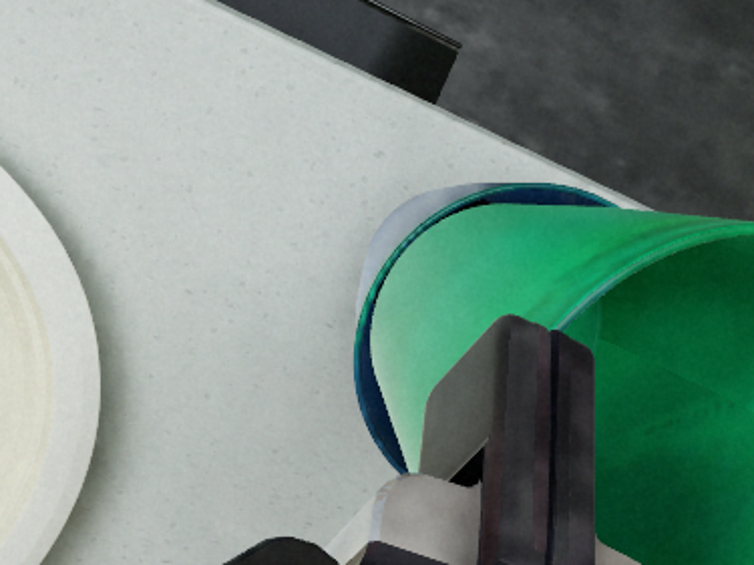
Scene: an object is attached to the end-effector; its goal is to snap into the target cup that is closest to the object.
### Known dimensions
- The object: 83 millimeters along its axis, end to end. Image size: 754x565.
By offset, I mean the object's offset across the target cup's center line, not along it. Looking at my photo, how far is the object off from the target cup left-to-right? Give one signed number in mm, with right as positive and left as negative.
-14 mm
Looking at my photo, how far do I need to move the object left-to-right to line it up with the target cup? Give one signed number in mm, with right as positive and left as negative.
+14 mm
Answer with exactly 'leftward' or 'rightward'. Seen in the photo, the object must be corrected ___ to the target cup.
rightward
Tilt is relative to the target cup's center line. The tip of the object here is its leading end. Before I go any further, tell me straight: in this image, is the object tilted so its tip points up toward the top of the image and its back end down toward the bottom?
Yes
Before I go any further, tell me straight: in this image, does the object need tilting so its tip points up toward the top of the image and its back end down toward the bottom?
No
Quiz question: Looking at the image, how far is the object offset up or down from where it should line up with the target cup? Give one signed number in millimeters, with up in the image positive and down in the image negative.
+14 mm
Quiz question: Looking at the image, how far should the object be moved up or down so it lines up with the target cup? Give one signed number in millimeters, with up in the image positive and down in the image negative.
-14 mm
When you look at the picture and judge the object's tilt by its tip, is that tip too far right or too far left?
The tip is too far left.
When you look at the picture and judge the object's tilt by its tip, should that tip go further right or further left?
The tip should go further right.
